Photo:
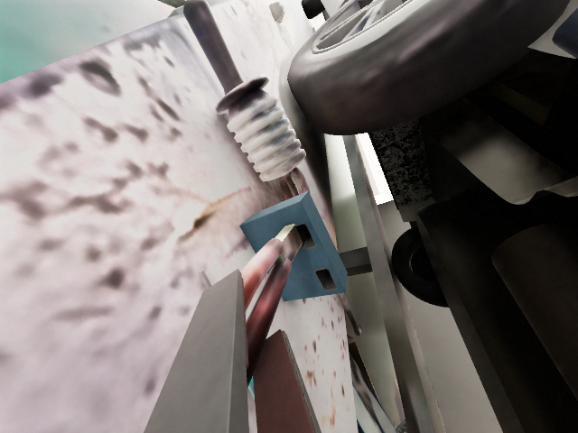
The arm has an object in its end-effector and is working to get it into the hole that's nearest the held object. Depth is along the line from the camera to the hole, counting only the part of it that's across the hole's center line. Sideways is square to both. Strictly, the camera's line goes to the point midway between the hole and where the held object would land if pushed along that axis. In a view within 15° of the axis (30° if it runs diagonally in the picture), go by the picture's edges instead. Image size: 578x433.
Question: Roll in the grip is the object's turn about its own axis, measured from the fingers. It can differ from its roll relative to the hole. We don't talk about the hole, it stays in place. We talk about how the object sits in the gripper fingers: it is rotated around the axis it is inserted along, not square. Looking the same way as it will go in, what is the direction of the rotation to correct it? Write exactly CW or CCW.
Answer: CCW
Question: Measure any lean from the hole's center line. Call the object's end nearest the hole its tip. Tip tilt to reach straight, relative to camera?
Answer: 3° toward the camera.
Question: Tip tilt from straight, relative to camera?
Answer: 3° away from the camera.
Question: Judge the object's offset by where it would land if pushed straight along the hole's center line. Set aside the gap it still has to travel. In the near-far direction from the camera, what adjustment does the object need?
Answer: Move it farther from the camera.
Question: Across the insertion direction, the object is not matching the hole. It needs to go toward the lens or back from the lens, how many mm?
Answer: Back from the lens, 3 mm.
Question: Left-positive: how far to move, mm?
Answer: -11 mm
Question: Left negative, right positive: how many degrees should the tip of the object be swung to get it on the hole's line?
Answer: 2°
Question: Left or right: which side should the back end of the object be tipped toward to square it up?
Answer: Left
